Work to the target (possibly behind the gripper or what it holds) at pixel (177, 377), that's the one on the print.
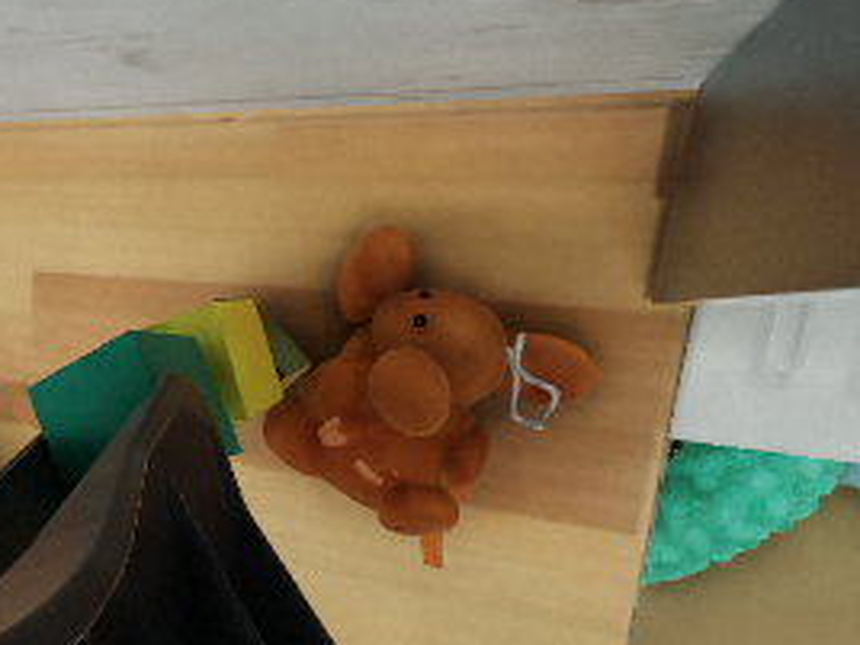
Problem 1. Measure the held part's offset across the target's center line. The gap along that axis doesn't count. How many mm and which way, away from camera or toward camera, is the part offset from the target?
4 mm away from the camera.
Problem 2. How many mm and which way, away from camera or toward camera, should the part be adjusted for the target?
4 mm toward the camera.
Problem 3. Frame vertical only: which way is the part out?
Toward the bottom
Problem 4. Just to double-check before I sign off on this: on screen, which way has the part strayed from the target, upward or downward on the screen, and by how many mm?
Downward, 8 mm
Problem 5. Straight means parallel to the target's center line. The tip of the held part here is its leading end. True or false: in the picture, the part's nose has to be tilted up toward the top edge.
True
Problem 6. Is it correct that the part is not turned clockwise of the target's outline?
Yes
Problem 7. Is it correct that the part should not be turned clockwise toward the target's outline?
No
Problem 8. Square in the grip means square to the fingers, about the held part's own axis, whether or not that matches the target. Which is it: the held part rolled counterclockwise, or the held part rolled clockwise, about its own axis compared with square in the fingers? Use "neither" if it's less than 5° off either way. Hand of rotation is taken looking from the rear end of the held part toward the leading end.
neither
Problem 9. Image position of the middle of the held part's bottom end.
(169,417)
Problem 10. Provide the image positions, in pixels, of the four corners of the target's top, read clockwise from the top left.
(109,339), (213,301), (250,419), (144,447)
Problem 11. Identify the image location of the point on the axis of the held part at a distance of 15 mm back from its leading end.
(136,421)
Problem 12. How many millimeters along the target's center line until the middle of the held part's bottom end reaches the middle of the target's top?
4 mm
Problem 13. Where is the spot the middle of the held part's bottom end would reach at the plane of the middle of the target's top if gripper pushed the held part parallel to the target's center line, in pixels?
(176,414)
